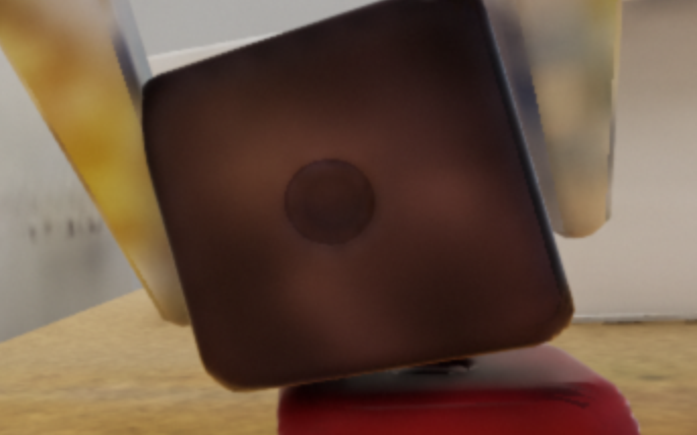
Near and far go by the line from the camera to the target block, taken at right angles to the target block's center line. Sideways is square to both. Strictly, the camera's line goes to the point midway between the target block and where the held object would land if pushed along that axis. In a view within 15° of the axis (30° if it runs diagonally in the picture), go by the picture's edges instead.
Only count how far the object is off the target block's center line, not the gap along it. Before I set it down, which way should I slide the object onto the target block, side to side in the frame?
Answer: Right

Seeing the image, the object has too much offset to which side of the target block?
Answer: The left

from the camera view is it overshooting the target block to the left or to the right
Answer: to the left

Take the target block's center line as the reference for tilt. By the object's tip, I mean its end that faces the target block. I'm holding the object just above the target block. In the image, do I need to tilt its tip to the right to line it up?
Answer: No

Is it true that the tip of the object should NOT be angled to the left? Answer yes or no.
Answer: no

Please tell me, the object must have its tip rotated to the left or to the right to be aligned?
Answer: To the left.
